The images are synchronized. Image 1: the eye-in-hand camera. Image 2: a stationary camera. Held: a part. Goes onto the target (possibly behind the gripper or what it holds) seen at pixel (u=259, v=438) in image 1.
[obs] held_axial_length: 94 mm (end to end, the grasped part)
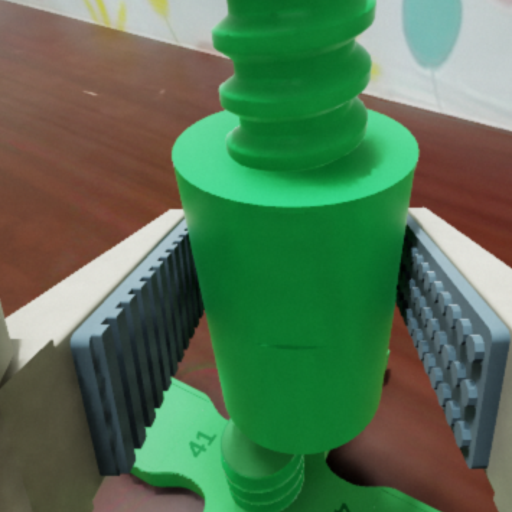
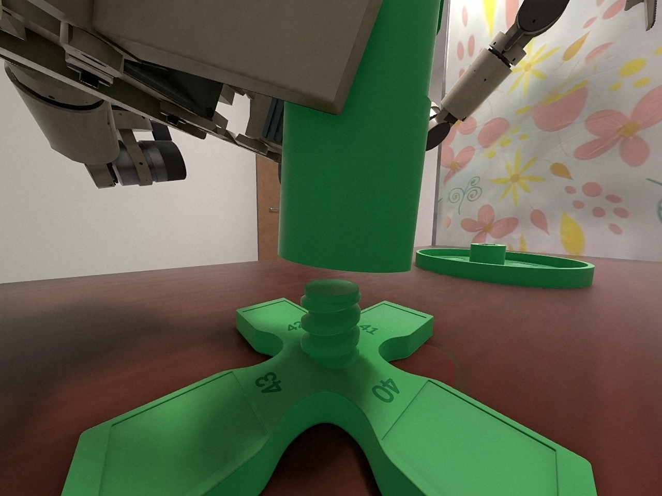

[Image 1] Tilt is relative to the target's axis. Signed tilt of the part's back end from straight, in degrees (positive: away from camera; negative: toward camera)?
+4°
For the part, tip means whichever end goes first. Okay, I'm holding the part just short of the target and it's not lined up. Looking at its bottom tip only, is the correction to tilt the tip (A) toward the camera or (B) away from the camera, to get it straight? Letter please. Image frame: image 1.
B
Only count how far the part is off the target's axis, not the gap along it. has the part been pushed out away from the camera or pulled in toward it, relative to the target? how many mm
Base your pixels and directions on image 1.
pushed out away from the camera, 7.4 mm
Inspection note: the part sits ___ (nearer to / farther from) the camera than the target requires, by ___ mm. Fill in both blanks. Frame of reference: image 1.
Farther from, 7.4 mm
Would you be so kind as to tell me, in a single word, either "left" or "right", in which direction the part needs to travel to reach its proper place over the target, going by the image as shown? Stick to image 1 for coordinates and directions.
left
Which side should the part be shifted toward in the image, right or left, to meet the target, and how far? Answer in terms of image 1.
Left, 13.0 mm
